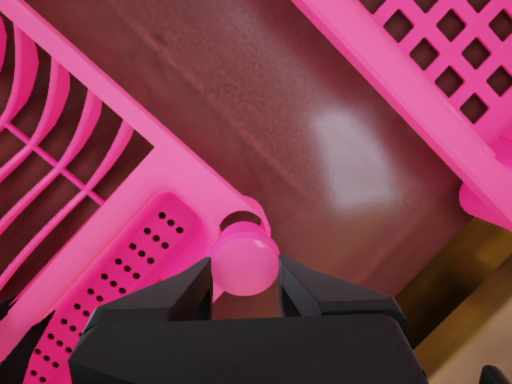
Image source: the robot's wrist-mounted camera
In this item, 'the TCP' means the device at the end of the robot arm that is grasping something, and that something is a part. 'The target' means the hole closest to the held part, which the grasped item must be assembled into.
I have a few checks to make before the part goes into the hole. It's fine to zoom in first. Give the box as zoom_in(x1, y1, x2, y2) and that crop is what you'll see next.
zoom_in(190, 170, 310, 290)
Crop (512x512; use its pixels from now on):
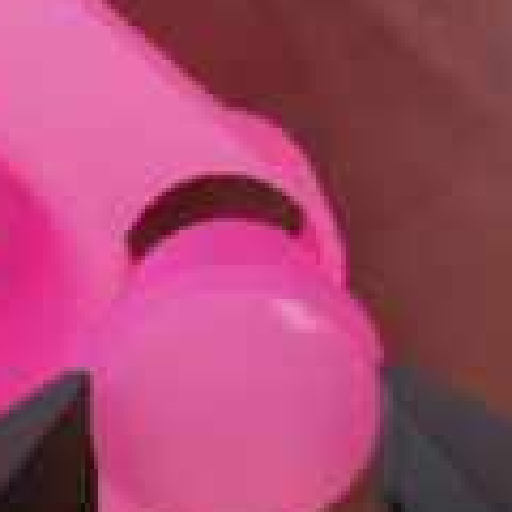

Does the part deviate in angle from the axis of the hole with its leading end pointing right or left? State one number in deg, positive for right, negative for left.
2

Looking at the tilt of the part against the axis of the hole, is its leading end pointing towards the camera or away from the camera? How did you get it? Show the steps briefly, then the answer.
If it were straight, the part would be seen about 17° from end-on
It's seen about 29° from end-on
Its back end leans 29 - 17 = 12° away from the camera, so its leading end points towards the camera
Final answer: towards
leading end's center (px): [228, 314]
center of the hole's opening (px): [222, 276]
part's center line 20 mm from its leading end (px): [235, 418]
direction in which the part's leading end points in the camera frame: [-0.06, -0.38, 0.92]
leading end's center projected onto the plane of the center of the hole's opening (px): [223, 275]
